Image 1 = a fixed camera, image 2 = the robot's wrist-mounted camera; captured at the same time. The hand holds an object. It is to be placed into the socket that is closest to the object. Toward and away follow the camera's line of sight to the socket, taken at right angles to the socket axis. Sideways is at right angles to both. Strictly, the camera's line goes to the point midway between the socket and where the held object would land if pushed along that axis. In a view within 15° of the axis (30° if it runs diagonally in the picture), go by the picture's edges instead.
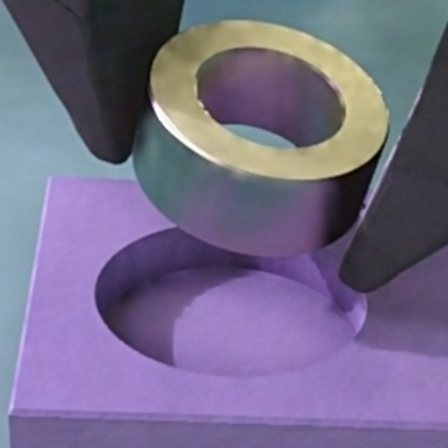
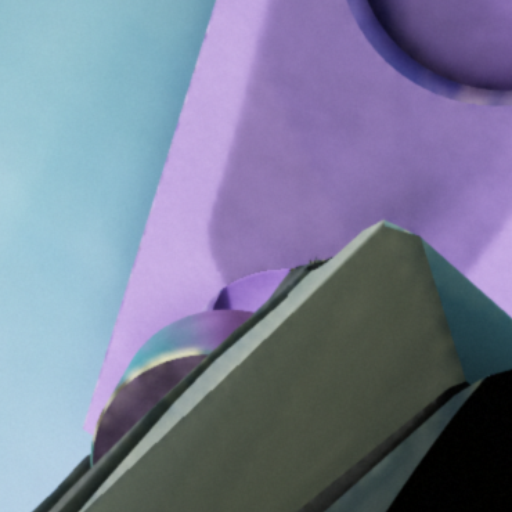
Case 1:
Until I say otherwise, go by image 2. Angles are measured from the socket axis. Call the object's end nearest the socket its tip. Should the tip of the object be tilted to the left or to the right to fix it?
The tip should be tilted to the right.
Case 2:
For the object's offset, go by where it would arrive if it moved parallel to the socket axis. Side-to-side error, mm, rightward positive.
-4.2 mm
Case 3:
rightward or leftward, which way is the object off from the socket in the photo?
leftward
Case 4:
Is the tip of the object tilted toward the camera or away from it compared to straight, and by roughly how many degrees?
Away from the camera, 10.8°
